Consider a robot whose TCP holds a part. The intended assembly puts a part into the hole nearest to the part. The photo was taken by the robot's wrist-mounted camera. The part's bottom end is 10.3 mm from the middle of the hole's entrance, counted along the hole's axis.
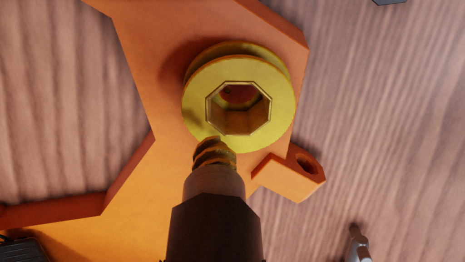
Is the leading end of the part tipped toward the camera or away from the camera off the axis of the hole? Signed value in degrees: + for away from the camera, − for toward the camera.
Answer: 0
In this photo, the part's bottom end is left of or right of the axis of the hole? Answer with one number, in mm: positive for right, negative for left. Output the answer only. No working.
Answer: -7
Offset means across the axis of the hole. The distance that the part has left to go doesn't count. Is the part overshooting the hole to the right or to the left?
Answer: left
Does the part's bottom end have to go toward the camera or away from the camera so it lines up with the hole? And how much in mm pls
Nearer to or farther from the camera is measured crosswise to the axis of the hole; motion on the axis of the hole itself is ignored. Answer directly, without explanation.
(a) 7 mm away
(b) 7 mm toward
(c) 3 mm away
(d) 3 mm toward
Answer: b
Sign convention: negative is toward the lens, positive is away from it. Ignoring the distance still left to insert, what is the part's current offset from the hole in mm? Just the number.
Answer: 7
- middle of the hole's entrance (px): (238, 110)
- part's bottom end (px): (215, 150)
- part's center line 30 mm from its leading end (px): (213, 231)
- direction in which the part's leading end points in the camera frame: [-0.02, -0.60, 0.80]
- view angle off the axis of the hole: 34°
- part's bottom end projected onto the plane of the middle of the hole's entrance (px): (215, 128)
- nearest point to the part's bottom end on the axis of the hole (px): (239, 131)
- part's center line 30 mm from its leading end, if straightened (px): (214, 231)
